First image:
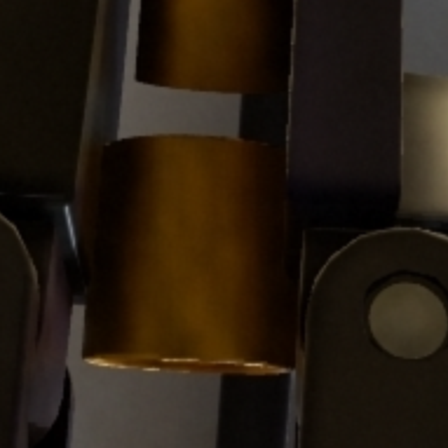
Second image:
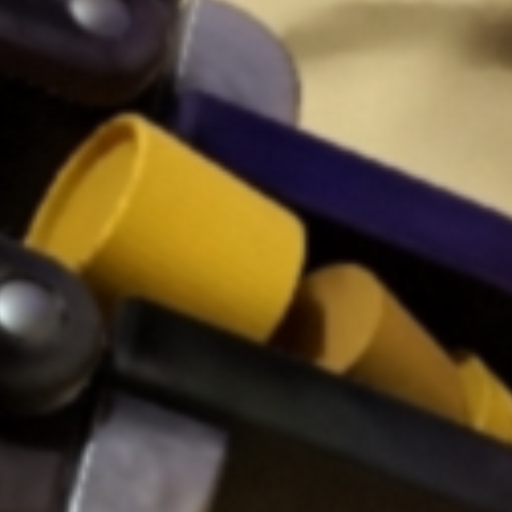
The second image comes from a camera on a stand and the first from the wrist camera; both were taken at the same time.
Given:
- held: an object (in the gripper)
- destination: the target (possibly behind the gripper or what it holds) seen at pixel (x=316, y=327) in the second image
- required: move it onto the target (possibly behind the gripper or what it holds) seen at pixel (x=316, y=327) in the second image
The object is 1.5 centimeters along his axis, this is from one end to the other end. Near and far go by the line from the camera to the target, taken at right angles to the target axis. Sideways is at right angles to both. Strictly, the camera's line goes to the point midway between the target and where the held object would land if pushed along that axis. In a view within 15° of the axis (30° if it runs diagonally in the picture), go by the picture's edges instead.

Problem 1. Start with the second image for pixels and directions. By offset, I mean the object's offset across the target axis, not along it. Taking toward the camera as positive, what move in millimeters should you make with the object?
2.1 mm

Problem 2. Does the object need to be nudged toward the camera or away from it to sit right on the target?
Toward it

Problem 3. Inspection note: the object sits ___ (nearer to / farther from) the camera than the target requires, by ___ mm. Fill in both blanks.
Farther from, 2.1 mm

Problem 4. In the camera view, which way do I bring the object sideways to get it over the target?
To the right

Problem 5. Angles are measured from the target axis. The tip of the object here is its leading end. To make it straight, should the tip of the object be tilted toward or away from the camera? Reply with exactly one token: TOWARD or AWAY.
AWAY

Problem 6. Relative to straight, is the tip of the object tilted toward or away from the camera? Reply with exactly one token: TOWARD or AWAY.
TOWARD

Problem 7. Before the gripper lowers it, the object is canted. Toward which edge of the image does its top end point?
Left
